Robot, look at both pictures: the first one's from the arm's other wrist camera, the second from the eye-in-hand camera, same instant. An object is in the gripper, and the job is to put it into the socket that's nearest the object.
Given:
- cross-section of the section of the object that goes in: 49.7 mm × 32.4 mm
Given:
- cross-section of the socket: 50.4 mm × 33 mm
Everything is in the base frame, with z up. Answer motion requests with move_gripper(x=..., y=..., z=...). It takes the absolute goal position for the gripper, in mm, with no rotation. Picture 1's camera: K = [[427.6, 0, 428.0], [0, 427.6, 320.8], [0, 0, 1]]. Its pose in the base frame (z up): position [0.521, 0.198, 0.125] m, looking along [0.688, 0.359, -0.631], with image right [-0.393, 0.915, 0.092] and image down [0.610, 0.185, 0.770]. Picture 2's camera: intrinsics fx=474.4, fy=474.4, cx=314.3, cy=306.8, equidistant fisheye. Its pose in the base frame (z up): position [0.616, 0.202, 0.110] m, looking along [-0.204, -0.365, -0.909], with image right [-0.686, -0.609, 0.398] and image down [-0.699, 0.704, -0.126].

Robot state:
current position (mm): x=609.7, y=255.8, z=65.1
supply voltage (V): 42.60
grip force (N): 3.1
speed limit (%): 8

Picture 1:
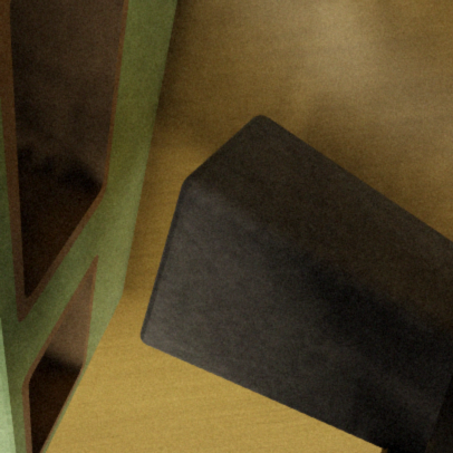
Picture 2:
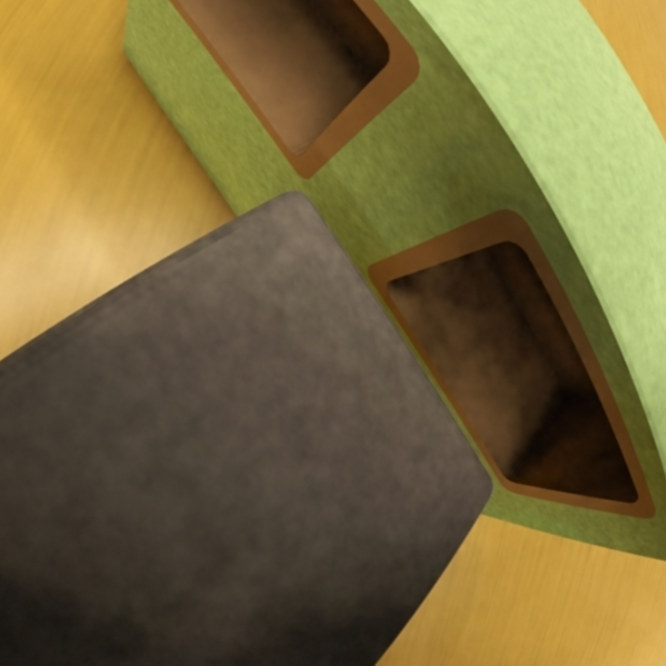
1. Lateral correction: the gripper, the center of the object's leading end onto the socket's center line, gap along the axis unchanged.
move_gripper(x=589.7, y=259.5, z=74.1)

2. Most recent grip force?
3.1 N

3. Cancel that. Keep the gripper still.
move_gripper(x=609.7, y=255.8, z=65.1)
